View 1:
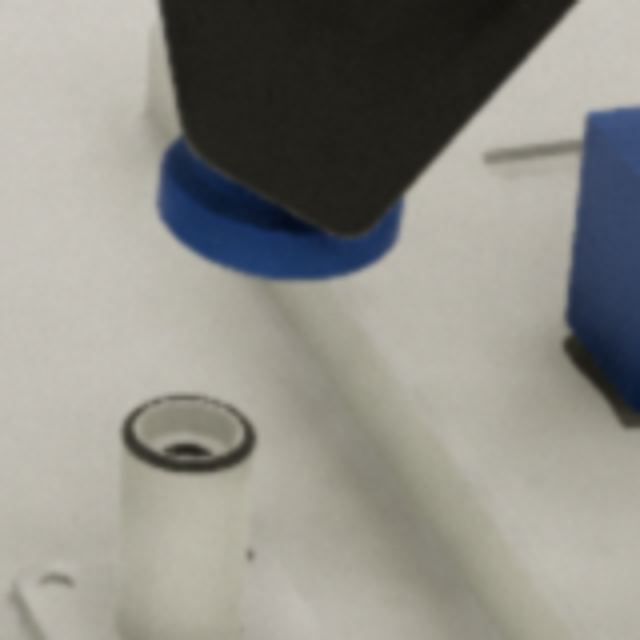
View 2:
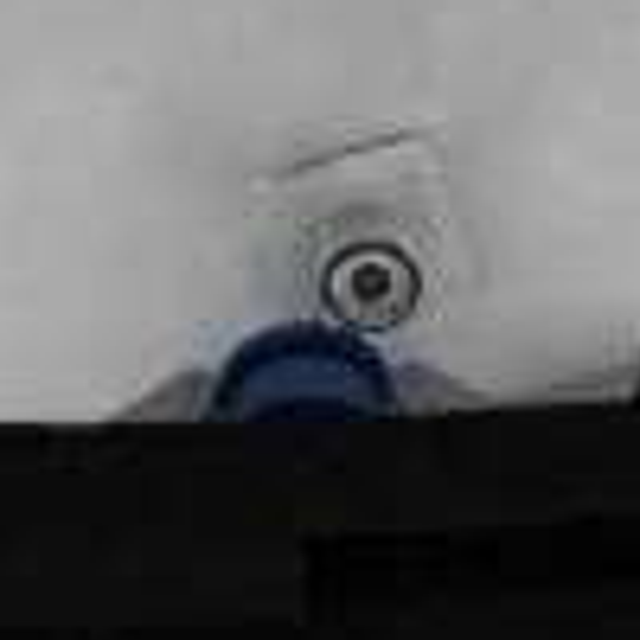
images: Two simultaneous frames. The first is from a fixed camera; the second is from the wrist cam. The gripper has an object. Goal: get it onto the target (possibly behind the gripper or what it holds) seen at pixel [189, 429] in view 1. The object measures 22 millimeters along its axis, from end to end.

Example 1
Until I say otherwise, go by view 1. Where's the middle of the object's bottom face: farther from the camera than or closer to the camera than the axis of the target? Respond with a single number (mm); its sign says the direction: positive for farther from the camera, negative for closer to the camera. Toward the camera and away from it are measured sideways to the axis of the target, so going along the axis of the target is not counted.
-5.3

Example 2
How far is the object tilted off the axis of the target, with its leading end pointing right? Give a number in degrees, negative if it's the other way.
-3

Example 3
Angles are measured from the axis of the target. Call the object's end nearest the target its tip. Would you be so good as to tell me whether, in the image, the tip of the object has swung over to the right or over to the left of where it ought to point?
It has swung 3° over to the left.

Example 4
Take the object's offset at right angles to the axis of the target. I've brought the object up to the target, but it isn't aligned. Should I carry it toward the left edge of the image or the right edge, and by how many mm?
The left edge, 4.6 mm

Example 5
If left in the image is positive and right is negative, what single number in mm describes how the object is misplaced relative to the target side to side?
-4.6 mm
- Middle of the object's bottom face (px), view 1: (277, 221)
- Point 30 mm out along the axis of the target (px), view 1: (213, 3)
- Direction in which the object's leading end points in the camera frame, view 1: [-0.16, 0.80, 0.58]
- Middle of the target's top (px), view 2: (371, 288)
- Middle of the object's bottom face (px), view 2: (305, 403)
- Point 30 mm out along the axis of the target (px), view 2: (384, 399)
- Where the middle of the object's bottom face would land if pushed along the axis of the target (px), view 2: (304, 334)
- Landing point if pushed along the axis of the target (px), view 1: (259, 481)

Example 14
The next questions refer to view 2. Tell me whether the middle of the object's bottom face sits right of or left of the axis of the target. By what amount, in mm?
5.9 mm left

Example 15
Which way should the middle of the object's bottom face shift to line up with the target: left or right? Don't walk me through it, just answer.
Right
